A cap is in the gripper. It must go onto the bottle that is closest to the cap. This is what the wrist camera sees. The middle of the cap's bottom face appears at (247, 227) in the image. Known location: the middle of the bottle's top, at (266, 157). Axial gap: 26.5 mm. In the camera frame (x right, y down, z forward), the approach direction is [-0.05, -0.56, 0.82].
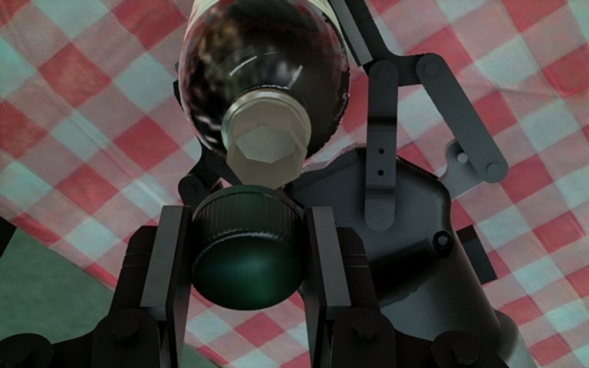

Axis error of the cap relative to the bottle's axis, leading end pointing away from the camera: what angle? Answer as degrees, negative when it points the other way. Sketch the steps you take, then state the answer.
If it were straight, the cap would be seen about 38° from end-on
It's seen about 41° from end-on
Its back end leans 41 - 38 = 3° away from the camera, so its leading end points toward the camera
Answer: -3
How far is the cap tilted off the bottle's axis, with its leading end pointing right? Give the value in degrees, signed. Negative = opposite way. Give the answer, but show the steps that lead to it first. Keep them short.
Leading end at (247, 227)
10 mm back along its center line: (247, 253)
If it were straight, that would be at (246, 251)
The difference has a component of 0.4 px right
At about 3.92 px/mm, that's 0.4 / 3.92 = 0.1 mm
Its back end leans asin(0.1 / 10) = 1° that way, so its leading end points left
Answer: -1
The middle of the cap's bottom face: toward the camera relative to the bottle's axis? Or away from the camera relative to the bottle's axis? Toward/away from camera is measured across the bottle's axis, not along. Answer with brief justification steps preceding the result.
Leading end at (247, 227), bottle at (266, 157)
Gap along the axis ≈ 26.5 mm
Pushed straight on, it lands at (248, 173)
Its miss has a component of 16.6 px away from the camera
Scale that way ≈ 2.78 px/mm
Offset = 16.6 / 2.78 = 6.0 mm
Answer: away
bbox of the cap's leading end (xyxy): [191, 183, 302, 266]
